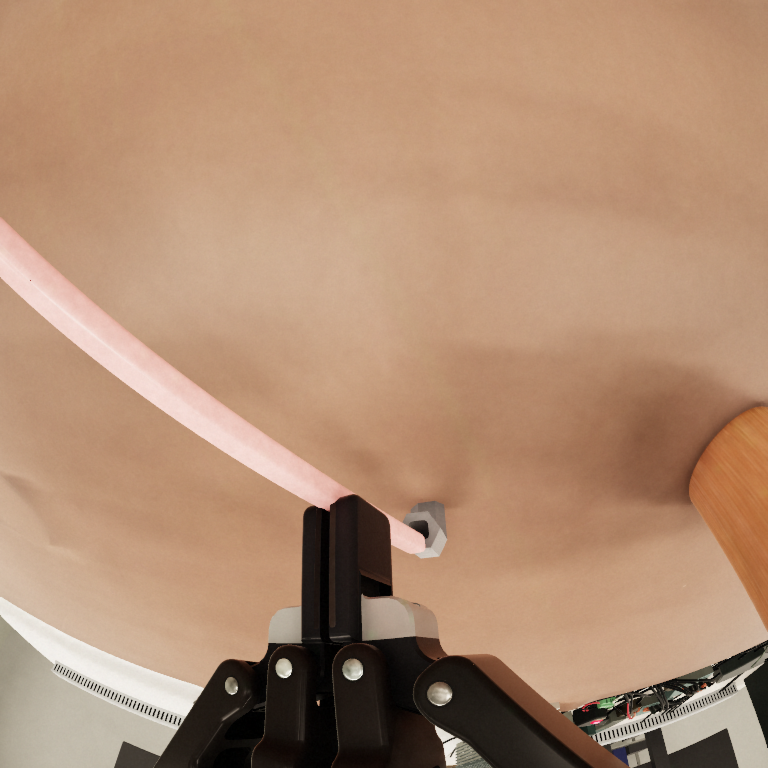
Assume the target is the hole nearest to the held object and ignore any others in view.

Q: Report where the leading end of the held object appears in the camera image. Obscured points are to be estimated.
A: x=418, y=545
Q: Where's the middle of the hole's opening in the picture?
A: x=418, y=530
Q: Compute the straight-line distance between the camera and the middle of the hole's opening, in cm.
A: 16.2 cm
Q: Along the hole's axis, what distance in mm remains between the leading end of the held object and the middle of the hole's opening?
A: Unclear when looking along the axis: roughly 0 to 15 mm. A side view would settle it.
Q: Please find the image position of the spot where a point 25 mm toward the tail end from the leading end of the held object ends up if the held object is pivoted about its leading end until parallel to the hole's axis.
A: x=407, y=535
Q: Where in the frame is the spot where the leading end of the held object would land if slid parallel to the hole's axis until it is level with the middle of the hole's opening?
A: x=418, y=545
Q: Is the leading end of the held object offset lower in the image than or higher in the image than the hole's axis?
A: Lower
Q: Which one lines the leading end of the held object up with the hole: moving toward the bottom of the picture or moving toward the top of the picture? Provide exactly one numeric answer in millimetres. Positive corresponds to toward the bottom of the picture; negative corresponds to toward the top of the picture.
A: -6.3
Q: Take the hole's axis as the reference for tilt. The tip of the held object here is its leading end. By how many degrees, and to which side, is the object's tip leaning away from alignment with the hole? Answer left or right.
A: 13 degrees, right
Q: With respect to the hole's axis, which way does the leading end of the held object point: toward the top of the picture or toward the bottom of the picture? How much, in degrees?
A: Down, 5°
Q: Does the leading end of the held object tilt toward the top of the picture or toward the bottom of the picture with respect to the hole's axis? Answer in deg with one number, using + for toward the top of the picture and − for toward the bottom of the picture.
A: -5
